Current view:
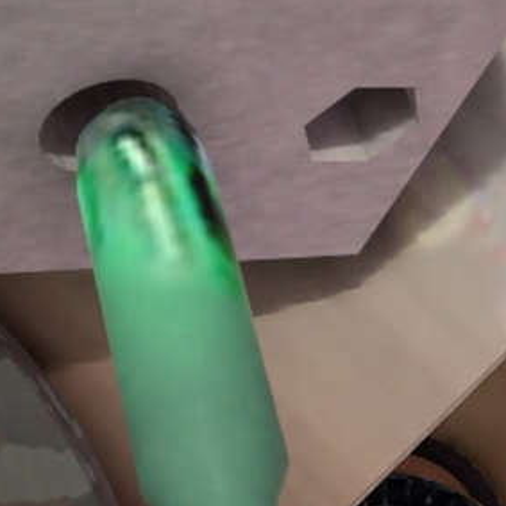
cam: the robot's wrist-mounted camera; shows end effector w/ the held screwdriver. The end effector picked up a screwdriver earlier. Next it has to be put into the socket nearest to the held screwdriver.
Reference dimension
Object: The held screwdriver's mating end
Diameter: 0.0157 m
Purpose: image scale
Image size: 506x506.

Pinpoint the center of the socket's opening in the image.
(109, 127)
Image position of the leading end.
(134, 130)
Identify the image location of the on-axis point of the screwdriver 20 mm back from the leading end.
(167, 268)
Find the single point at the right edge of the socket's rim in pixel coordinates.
(178, 106)
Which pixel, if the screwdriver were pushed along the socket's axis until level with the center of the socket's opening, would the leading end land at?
(126, 106)
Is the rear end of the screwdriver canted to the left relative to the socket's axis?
Yes
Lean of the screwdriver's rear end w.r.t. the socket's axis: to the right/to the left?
Left
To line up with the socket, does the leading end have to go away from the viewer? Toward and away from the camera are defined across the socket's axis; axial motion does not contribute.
Yes
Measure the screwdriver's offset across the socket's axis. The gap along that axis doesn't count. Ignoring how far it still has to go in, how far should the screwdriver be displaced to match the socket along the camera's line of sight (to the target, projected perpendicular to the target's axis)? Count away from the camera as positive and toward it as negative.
+2.9 mm
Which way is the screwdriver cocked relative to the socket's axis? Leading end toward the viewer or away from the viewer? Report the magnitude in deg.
9° away
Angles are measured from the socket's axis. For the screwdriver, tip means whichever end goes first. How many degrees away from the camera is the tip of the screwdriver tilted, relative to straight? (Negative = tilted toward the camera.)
9°
